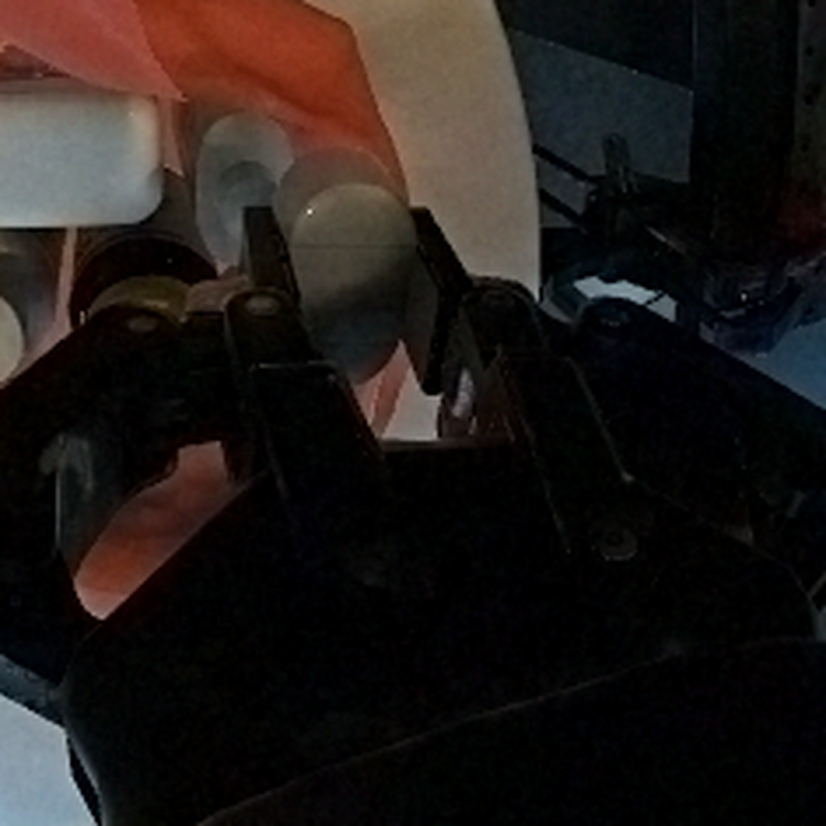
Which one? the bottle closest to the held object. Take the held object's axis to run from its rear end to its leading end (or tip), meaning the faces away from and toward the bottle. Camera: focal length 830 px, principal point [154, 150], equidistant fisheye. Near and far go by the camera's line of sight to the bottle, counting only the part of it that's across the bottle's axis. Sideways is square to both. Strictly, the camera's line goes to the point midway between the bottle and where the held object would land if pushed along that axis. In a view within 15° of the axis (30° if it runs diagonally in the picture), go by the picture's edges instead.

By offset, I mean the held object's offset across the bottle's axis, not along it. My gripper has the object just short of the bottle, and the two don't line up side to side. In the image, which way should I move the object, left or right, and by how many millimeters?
Left, 11.5 mm
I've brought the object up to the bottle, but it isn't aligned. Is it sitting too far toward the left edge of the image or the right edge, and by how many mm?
The right edge, 11.5 mm
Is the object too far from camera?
No
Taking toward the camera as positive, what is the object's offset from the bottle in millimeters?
2.8 mm
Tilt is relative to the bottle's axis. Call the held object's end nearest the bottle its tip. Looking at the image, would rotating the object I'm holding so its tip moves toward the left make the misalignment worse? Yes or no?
No
